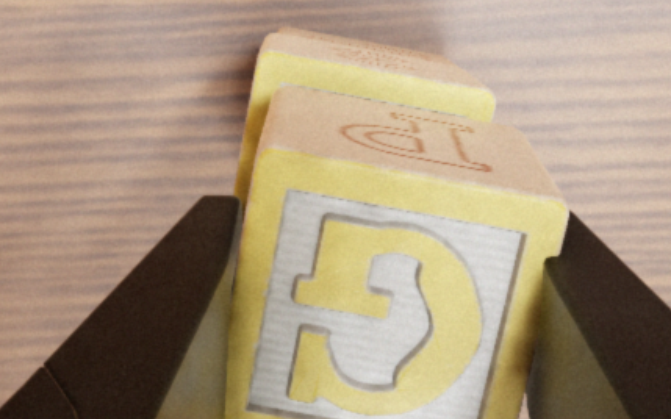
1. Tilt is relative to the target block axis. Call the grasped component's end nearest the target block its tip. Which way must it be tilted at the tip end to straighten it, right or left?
left
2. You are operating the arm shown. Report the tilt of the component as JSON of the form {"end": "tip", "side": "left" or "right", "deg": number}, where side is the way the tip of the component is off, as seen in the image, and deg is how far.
{"end": "tip", "side": "right", "deg": 2}
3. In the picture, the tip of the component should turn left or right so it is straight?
left
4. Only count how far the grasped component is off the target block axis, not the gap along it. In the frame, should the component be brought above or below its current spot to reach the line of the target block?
Above
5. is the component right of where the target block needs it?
yes
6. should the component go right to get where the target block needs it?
no
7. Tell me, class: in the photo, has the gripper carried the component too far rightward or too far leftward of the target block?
It has carried it too far rightward.
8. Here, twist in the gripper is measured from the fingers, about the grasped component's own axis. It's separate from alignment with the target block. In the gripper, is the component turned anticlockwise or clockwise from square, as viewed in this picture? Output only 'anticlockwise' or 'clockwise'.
clockwise
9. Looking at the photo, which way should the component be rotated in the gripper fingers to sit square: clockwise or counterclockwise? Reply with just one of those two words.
counterclockwise
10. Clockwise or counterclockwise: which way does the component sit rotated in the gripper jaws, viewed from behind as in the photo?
Clockwise
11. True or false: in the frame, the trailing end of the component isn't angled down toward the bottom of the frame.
False
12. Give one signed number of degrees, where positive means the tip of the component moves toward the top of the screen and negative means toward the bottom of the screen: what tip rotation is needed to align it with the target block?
-5
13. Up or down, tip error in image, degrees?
Up 5°
